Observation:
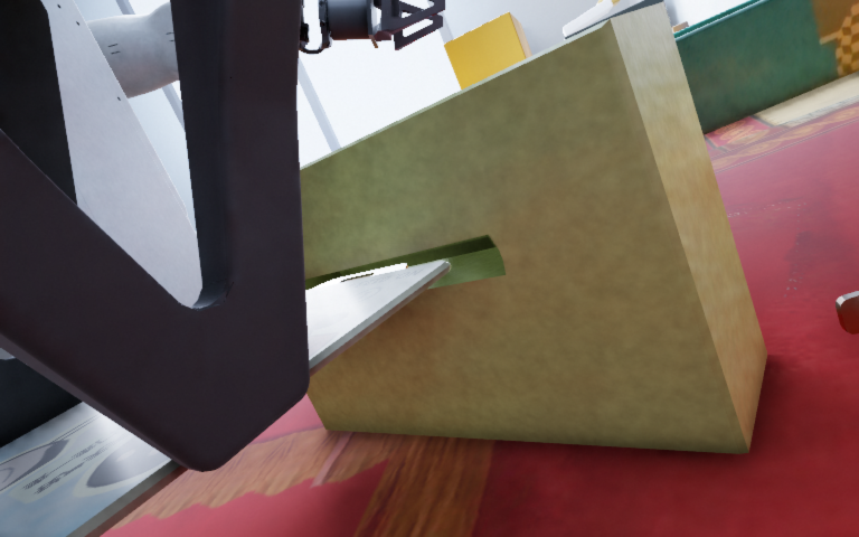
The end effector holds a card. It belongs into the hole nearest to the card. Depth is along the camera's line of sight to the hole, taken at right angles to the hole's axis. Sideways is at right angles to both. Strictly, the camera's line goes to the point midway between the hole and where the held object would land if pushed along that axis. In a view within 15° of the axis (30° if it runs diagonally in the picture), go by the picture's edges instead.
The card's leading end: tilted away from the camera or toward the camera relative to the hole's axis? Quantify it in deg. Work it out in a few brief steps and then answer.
Leading end at [367, 272]
50 mm back along its center line: [136, 417]
If it were straight, that would be at [141, 427]
The difference has a component of 1.8 px toward the camera
At about 2.21 px/mm, that's 1.8 / 2.21 = 0.8 mm
Its back end leans asin(0.8 / 50) = 1° that way, so its leading end points away from the camera
So: 1° away
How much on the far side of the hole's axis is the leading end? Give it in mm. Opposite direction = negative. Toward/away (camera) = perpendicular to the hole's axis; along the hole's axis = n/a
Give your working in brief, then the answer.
Leading end at [367, 272], hole at [376, 280]
Gap along the axis ≈ 0.3 mm
Pushed straight in, it lands at [368, 271]
Its miss has a component of 1.4 px away from the camera
Scale that way ≈ 3.19 px/mm
Offset = 1.4 / 3.19 = 0.4 mm
So: 0.4
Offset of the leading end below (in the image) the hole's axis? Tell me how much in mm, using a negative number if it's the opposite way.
-2.4
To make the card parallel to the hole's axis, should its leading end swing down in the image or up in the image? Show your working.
Leading end at [367, 272]
50 mm back along its center line: [136, 417]
If it were straight, that would be at [141, 427]
The difference has a component of 10.9 px up in the image
At about 7.24 px/mm, that's 10.9 / 7.24 = 1.5 mm
Its back end leans asin(1.5 / 50) = 2° that way, so its leading end points down in the image
So: Up
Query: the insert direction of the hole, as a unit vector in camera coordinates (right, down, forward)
[0.55, -0.43, 0.72]
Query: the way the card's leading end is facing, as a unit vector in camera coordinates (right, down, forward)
[0.56, -0.40, 0.73]
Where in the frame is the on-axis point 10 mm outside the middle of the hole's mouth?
[344, 303]
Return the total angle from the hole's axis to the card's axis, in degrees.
2
